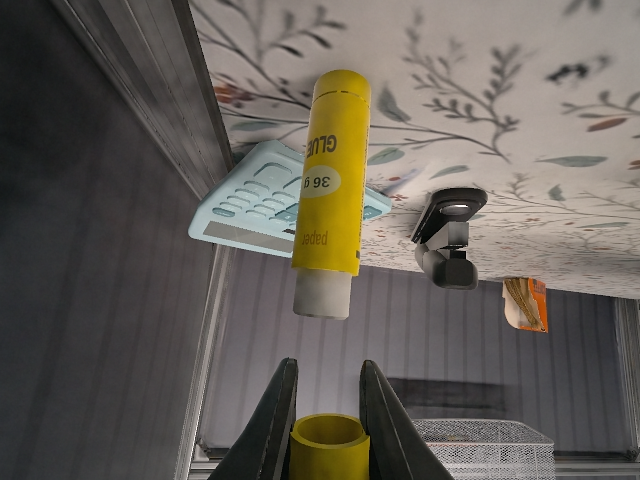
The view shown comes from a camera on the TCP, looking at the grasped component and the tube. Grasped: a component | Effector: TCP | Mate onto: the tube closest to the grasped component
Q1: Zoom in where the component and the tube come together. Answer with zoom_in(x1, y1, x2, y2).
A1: zoom_in(220, 200, 500, 480)
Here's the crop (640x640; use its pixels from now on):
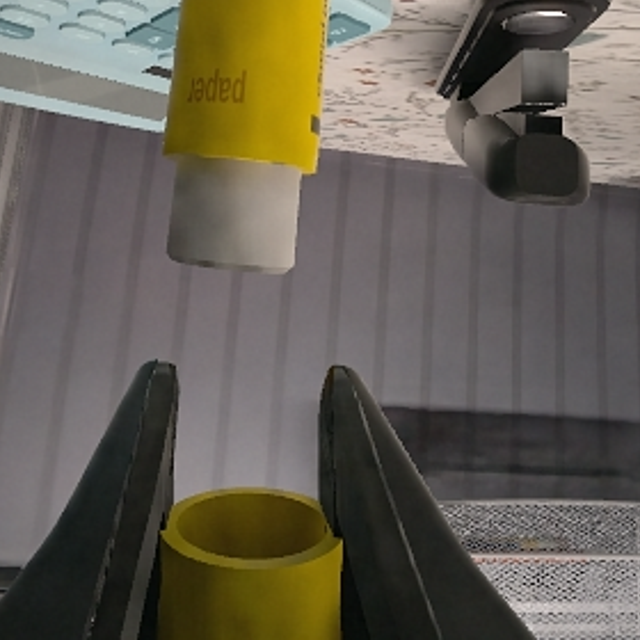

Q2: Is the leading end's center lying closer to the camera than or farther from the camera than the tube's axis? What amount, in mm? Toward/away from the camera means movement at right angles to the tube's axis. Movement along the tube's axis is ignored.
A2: Can't tell exactly from this view: somewhere between 12.0 mm closer and 6.0 mm farther. I'd look again from closer, or from another side.

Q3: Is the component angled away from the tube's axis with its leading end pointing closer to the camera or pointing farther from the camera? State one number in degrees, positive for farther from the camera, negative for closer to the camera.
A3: 2.4

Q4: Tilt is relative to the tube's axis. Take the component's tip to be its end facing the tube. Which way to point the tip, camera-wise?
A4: Toward the camera.

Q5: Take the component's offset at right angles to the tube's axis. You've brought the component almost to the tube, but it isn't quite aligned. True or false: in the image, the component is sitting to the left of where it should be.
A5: False

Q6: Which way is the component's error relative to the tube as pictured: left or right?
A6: Right

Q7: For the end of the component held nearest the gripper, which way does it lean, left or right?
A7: right

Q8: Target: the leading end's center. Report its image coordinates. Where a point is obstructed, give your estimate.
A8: (251, 522)

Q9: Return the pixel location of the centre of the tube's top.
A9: (228, 265)

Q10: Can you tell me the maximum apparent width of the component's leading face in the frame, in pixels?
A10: 185

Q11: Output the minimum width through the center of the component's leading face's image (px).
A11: 81

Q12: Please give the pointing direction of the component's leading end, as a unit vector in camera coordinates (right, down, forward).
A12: [0.00, -0.97, 0.25]

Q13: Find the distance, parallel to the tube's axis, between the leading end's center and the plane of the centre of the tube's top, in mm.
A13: 34.2 mm

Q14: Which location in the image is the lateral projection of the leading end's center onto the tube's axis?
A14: (204, 514)

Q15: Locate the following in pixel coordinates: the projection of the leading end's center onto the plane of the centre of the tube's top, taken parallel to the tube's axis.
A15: (273, 270)

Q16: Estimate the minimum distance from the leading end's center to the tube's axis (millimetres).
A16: 6.8
